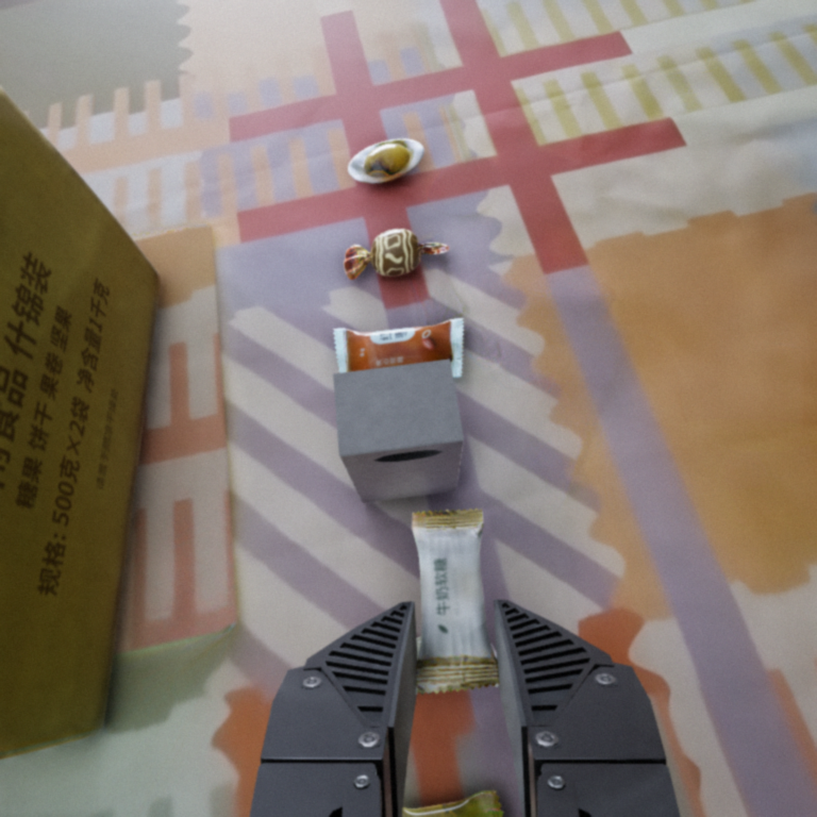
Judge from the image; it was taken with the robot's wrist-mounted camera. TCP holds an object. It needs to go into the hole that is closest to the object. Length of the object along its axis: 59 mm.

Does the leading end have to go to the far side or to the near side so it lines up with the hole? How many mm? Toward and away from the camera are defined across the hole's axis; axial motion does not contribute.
near side, 7.8 mm
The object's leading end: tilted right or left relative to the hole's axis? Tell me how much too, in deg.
right, 5°
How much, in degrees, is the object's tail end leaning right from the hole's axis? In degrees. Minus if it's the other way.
-5
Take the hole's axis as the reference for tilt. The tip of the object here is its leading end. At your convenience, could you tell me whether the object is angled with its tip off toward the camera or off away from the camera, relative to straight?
Away
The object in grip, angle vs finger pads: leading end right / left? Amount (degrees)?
left, 1°
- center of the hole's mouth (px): (409, 456)
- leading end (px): (447, 509)
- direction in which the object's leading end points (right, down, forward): [-0.03, -0.88, 0.47]
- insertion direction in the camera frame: [-0.12, -0.91, 0.41]
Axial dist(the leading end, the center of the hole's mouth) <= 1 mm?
no
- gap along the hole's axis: 19.3 mm
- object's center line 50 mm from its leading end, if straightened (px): (470, 662)
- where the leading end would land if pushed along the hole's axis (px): (439, 458)
